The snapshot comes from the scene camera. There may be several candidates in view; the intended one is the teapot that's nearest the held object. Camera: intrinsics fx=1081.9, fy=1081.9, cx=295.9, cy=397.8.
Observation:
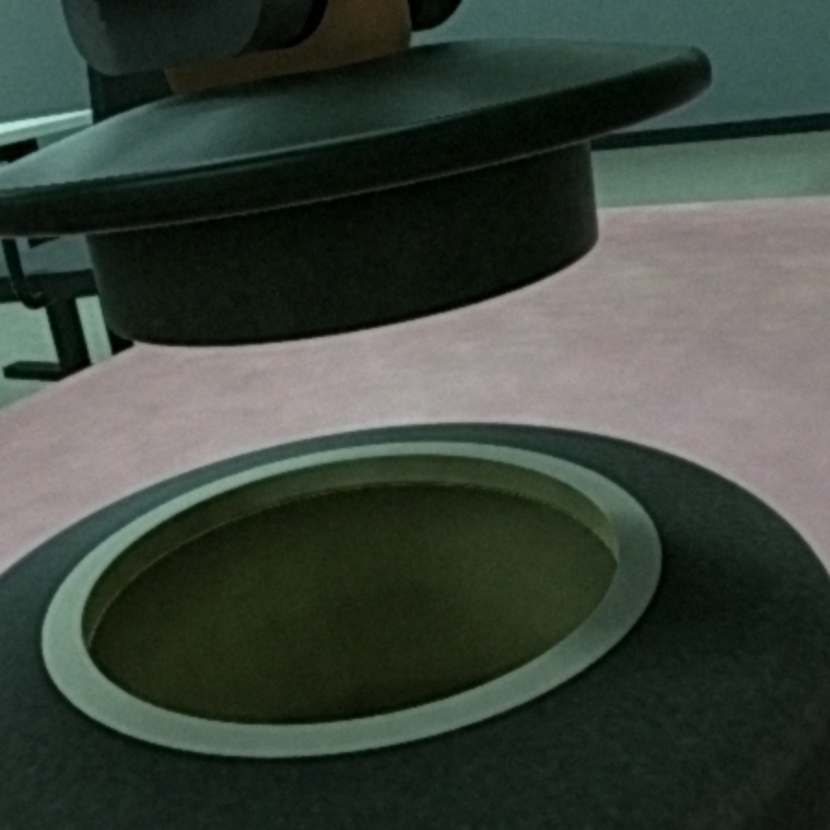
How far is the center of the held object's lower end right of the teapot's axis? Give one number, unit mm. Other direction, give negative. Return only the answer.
5
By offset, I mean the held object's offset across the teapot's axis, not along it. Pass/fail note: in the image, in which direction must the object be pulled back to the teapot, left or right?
Left
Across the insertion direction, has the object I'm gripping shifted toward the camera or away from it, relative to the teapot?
It has shifted toward the camera.
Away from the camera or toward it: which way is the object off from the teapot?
toward
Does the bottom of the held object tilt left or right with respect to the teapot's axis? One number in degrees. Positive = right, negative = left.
1
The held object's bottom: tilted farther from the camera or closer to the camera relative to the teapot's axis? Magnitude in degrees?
closer, 1 degree
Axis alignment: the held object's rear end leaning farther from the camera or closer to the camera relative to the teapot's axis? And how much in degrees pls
farther, 1 degree
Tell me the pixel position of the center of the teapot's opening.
[342, 559]
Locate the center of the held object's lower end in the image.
[347, 272]
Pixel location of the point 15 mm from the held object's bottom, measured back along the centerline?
[316, 94]
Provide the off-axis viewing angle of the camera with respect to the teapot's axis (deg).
63 degrees
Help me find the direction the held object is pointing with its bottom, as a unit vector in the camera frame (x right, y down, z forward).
[0.18, 0.94, 0.30]
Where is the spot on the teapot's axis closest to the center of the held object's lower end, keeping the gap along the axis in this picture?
[292, 277]
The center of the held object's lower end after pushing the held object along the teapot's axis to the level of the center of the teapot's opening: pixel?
[394, 558]
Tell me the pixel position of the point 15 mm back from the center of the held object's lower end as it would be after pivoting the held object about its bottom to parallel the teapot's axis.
[318, 93]
